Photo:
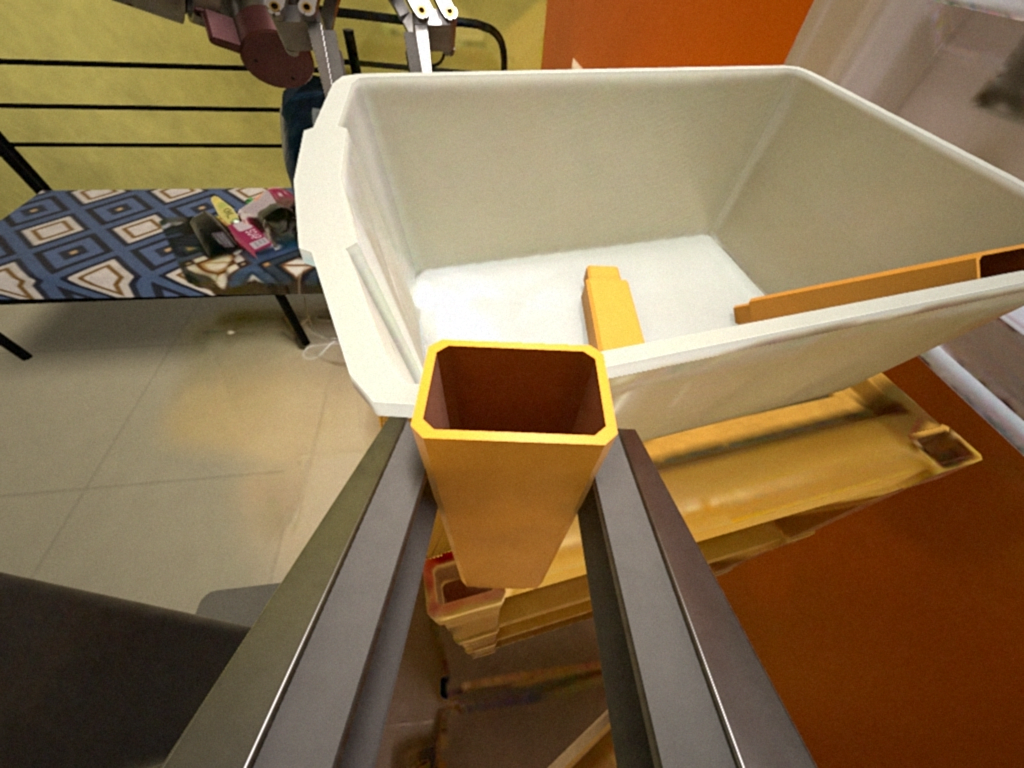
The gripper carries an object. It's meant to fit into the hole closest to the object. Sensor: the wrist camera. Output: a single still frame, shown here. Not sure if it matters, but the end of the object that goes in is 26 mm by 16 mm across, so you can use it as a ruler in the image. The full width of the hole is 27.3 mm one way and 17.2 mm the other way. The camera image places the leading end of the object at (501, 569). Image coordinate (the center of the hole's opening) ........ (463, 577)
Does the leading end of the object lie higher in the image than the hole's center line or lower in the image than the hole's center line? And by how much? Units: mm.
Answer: Higher, 3.4 mm
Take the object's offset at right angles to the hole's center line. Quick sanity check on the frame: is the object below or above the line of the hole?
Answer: Above
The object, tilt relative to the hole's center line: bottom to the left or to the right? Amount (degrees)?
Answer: Right, 1°
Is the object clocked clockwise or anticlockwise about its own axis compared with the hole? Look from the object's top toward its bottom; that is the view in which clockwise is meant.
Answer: Clockwise
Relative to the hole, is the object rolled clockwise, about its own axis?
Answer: Yes
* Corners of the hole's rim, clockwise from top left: (431, 566), (487, 551), (495, 589), (436, 606)
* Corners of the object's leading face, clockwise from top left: (475, 550), (529, 552), (529, 589), (472, 587)
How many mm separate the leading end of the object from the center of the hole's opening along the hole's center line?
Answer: Hard to tell from nearly end-on: probably 0 to 6 mm. A look from the side would settle it.
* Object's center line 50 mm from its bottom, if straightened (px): (505, 538)
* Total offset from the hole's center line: 18.3 mm
